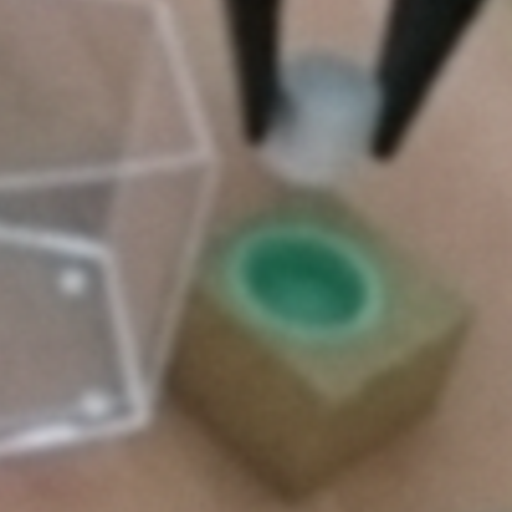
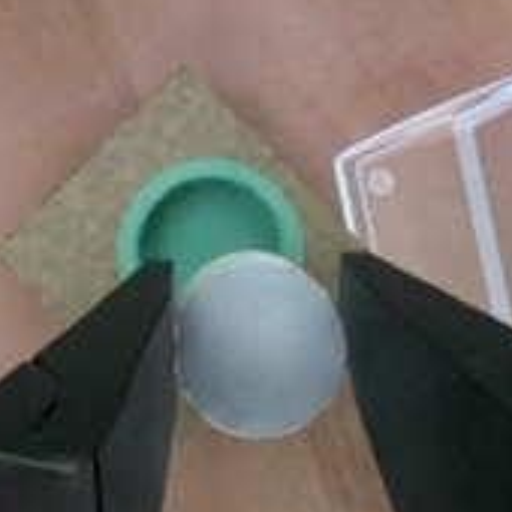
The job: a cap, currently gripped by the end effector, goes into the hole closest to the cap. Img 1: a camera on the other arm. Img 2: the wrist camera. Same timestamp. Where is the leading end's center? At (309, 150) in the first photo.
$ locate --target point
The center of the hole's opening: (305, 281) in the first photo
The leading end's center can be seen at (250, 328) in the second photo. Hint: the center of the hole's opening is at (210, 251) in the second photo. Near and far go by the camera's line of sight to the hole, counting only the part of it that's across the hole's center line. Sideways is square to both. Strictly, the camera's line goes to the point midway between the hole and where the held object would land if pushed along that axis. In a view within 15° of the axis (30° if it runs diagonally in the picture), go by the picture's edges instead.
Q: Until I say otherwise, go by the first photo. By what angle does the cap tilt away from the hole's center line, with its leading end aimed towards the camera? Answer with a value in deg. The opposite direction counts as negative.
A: 0
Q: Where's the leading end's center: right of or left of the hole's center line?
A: left
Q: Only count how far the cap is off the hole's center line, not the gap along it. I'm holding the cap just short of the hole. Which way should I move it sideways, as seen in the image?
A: Right.
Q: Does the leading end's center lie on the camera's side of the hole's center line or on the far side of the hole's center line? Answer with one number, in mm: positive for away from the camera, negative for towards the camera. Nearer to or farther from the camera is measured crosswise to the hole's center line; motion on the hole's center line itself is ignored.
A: +8.5
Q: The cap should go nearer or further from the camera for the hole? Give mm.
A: Nearer, 8.5 mm.
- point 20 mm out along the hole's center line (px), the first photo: (328, 212)
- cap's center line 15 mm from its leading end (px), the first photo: (326, 94)
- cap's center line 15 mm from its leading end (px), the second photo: (258, 345)
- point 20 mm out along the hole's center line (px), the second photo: (213, 257)
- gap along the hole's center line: 27.5 mm
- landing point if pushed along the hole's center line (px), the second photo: (239, 306)
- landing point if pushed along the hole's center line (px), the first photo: (280, 246)
